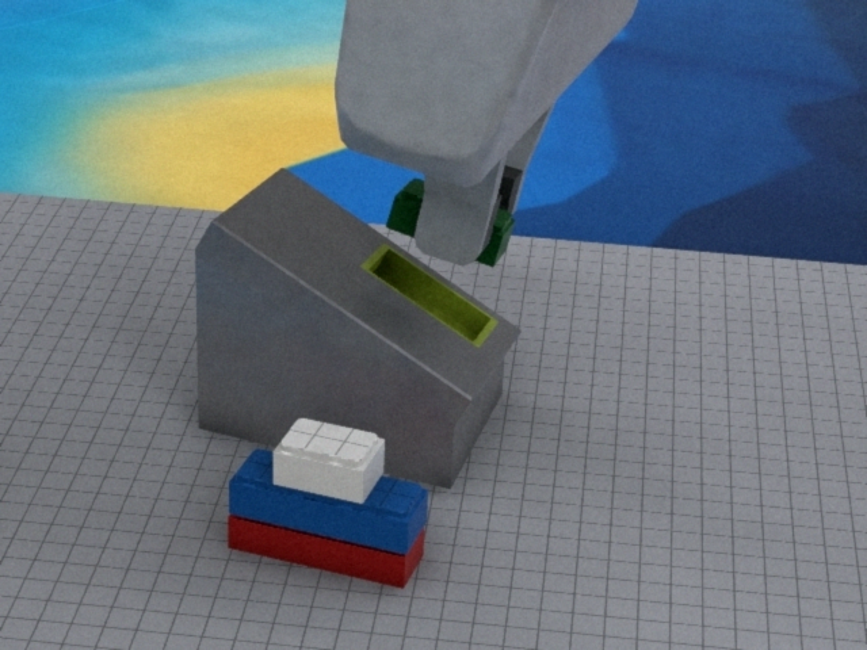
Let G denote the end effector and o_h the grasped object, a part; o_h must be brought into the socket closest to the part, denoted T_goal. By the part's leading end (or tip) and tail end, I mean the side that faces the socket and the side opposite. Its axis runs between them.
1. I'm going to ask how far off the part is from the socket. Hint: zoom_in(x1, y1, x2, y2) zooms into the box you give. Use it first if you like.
zoom_in(230, 170, 500, 440)
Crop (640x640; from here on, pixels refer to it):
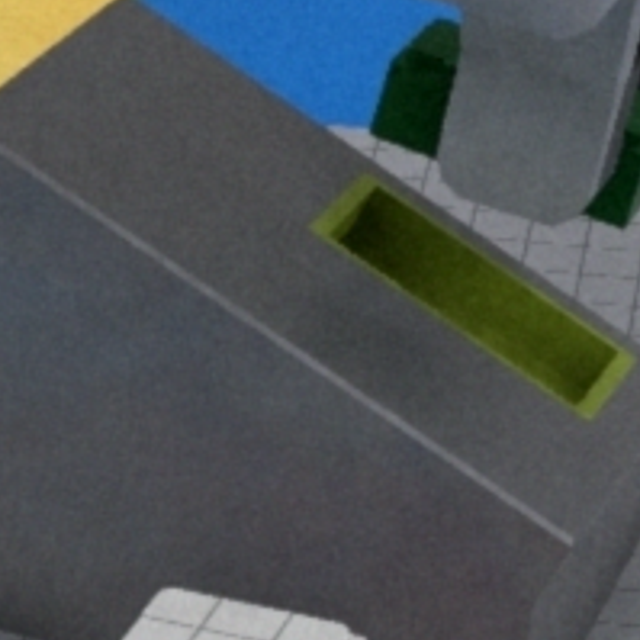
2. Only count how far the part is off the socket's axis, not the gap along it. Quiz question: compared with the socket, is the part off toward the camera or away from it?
Toward it
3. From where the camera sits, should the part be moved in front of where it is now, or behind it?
behind
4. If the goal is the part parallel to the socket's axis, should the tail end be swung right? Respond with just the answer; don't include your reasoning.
Yes
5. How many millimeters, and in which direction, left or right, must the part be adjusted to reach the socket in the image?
4.7 mm, right
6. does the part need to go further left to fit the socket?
no
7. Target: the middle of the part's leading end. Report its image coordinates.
(512, 162)
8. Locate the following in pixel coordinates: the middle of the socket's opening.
(475, 294)
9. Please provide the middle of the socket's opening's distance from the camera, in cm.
57.5 cm
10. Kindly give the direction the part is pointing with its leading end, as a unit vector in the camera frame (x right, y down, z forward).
[-0.27, 0.87, 0.40]
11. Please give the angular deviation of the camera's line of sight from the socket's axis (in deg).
65°
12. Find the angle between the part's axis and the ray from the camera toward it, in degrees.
69°
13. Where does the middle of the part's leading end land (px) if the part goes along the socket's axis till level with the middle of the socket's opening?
(439, 276)
